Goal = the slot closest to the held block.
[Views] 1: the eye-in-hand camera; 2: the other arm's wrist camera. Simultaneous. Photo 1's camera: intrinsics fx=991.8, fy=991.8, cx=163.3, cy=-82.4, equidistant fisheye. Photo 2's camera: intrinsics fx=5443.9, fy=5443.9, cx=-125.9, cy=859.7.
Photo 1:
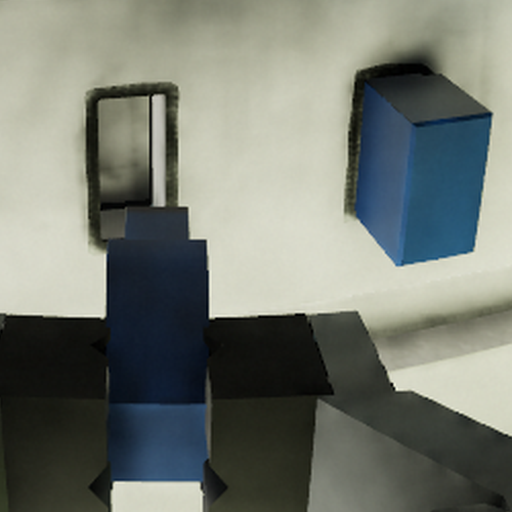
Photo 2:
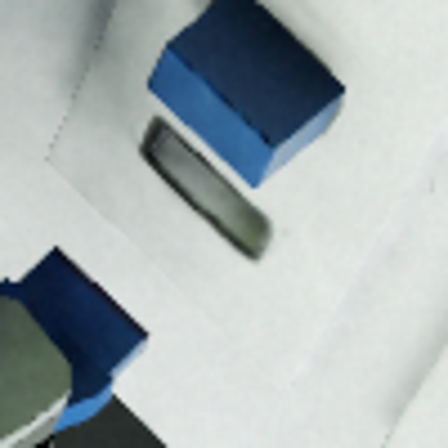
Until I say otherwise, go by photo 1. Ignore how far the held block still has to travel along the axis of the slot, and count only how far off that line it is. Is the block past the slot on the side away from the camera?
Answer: Yes
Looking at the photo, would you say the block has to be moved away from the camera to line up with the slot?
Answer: No
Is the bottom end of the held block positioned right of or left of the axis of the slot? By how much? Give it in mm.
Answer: left, 2.2 mm
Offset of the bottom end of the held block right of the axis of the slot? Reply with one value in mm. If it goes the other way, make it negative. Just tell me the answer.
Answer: -2.2
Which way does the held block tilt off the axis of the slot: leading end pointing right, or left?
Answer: right
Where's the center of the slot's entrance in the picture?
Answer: (132, 170)
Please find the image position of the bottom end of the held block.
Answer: (156, 278)
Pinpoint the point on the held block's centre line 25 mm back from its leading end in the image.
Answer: (156, 434)
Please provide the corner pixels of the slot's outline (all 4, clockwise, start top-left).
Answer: (96, 99), (166, 93), (166, 236), (100, 242)
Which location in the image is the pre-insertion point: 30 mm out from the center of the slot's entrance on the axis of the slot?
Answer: (187, 298)
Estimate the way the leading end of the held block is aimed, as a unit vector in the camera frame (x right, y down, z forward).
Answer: [-0.01, -0.23, 0.97]
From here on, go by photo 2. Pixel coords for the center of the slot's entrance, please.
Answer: (206, 190)
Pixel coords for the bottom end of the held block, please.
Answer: (101, 297)
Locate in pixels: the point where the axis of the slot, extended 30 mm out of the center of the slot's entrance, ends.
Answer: (61, 311)
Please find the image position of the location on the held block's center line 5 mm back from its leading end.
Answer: (76, 320)
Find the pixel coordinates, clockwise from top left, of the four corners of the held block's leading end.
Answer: (56, 244), (151, 334), (145, 349), (51, 260)
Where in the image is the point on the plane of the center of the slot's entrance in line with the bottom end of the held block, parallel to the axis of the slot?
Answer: (211, 204)
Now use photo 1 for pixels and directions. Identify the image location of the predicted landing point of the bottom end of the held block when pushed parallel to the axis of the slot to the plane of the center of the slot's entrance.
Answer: (119, 183)
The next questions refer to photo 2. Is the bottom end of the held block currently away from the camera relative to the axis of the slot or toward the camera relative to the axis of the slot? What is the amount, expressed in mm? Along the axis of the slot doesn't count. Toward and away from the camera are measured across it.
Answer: away, 1.4 mm
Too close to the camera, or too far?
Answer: Too far.
